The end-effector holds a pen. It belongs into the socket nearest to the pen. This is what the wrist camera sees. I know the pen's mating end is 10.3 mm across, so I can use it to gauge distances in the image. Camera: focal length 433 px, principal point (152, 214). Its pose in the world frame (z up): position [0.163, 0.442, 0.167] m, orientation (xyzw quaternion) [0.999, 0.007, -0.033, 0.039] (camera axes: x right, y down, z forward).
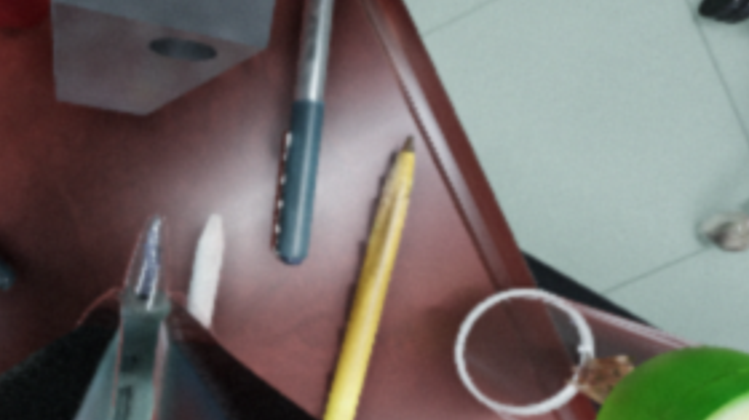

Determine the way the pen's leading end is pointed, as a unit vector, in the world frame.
[0.15, 0.95, 0.27]
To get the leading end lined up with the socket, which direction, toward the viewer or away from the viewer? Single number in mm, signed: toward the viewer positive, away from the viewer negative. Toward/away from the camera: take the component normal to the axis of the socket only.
0
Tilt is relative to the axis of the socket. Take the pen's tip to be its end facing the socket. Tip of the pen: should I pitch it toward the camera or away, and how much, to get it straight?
Away, 16°
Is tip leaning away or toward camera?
toward
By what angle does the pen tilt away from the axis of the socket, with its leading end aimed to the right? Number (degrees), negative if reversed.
1
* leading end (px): (157, 215)
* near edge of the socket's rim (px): (184, 39)
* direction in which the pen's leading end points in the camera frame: [0.14, -0.93, -0.35]
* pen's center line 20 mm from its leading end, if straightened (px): (142, 322)
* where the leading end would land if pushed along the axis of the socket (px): (180, 50)
